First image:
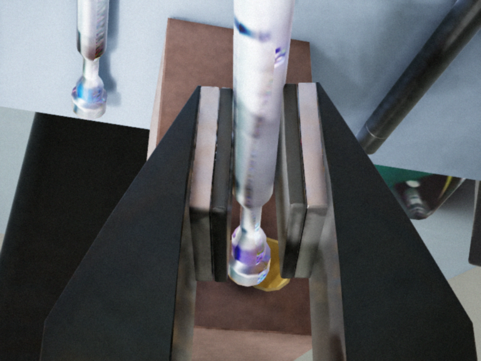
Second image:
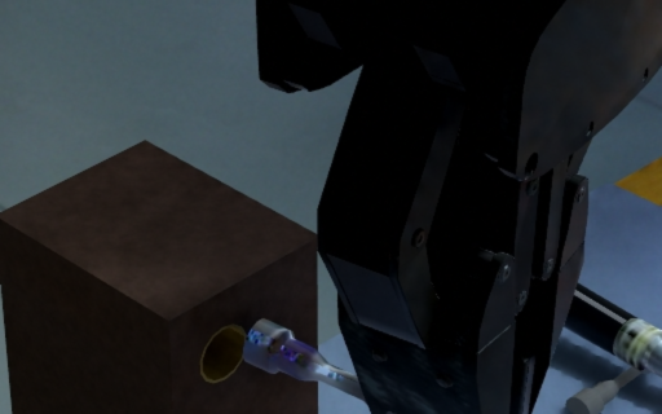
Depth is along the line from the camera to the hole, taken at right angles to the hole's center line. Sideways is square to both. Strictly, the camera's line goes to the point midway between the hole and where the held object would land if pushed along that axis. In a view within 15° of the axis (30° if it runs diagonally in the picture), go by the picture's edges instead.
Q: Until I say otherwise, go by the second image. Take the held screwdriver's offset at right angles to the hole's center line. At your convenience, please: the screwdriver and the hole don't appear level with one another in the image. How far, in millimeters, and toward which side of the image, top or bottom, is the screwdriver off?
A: Toward the top, 6 mm
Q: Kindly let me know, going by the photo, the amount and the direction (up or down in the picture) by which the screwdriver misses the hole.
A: Up, 6 mm
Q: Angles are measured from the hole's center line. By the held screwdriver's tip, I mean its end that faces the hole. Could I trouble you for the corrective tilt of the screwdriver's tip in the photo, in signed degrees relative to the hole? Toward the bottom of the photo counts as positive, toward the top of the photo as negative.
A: -6°
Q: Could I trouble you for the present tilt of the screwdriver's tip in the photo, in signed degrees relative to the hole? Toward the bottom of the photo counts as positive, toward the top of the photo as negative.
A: +6°
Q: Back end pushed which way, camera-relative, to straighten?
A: Toward the camera.
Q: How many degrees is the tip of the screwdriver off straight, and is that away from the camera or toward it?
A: 12°, toward the camera
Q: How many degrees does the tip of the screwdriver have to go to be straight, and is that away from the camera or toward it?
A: 12°, away from the camera
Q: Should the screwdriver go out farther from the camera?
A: No
